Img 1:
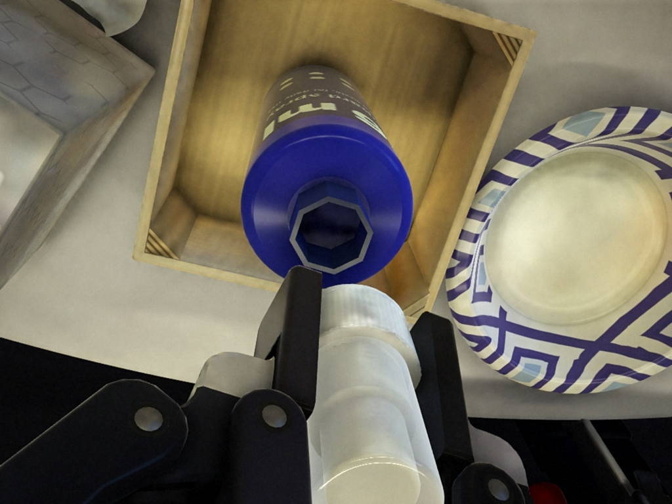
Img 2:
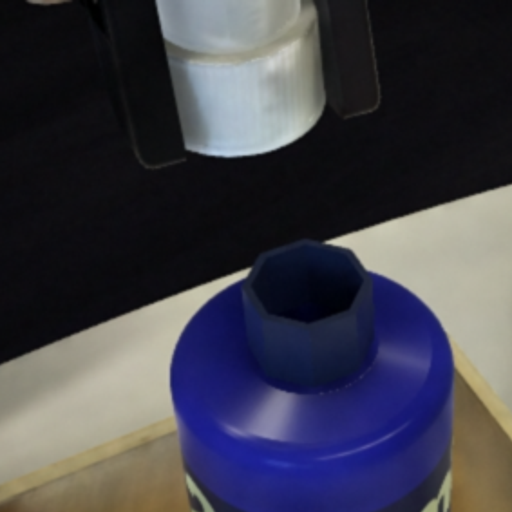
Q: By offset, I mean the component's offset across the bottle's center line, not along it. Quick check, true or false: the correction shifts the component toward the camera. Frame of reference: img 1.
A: True

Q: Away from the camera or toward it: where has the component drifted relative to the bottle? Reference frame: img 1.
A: Away from it
